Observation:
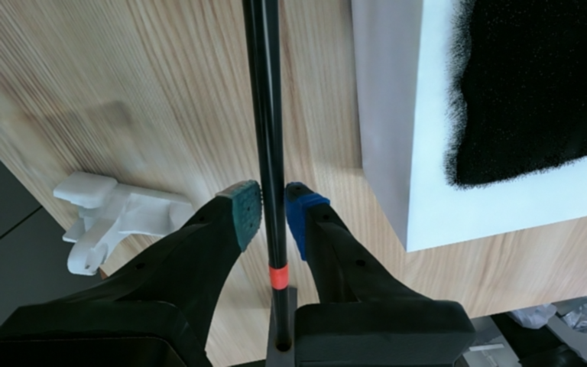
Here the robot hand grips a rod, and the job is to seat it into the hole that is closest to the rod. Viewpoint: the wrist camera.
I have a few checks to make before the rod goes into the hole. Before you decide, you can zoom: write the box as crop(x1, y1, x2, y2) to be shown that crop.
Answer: crop(220, 267, 320, 367)
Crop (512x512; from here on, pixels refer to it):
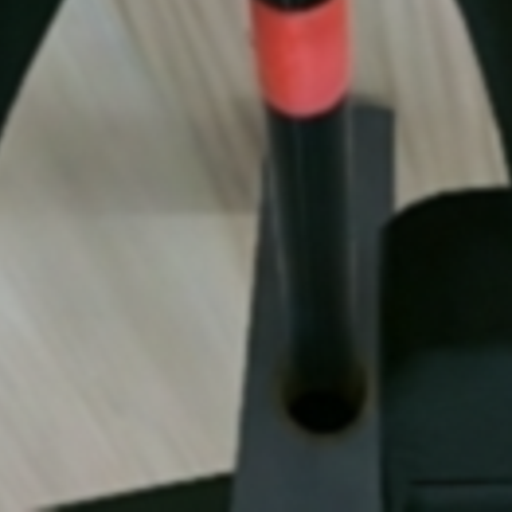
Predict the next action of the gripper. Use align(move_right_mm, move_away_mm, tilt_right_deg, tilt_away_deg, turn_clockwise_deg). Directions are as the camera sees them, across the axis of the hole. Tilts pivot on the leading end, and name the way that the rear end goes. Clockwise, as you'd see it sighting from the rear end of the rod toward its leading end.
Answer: align(0.6, -3.8, 4, 4, 0)
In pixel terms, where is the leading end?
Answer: (323, 354)
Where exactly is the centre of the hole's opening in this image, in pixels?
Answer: (324, 386)
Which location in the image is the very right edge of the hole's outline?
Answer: (368, 390)
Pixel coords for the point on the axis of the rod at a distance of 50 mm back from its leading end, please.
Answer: (312, 193)
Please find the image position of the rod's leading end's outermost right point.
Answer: (357, 356)
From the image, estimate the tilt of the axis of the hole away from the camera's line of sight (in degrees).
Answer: 26.1°
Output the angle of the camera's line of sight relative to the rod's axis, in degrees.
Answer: 23.2°
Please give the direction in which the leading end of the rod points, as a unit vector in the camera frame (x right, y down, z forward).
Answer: [0.01, 0.82, 0.57]
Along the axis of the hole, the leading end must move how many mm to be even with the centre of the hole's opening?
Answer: 2 mm
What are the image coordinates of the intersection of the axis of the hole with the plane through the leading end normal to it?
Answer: (324, 378)
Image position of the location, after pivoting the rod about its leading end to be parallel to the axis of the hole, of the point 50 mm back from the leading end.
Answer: (337, 170)
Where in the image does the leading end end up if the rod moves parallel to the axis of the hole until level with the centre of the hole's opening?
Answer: (322, 362)
